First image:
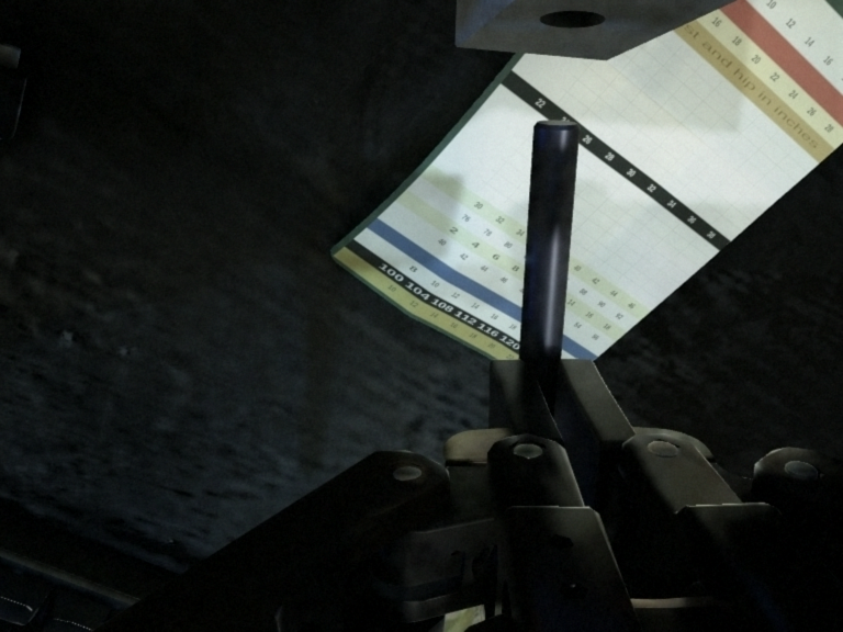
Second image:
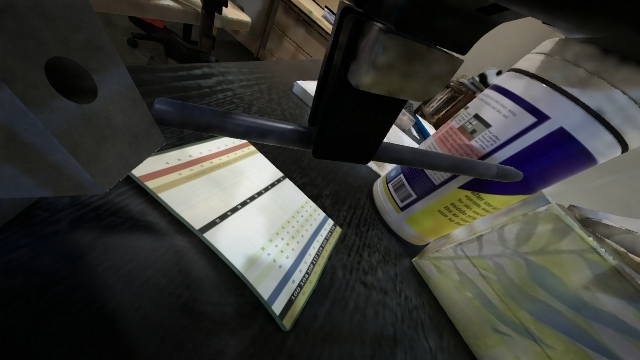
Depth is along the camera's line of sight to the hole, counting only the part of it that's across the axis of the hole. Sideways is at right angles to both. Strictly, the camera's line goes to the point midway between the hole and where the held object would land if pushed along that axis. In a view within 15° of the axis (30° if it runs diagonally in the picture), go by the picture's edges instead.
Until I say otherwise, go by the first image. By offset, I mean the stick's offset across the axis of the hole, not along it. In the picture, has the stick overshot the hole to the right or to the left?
It has overshot to the left.

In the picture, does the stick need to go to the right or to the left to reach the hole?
It needs to go to the right.

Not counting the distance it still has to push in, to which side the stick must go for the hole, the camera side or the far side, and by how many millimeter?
To the camera side, 8.5 mm.

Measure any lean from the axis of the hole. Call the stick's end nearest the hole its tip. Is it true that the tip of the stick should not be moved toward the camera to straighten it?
Yes
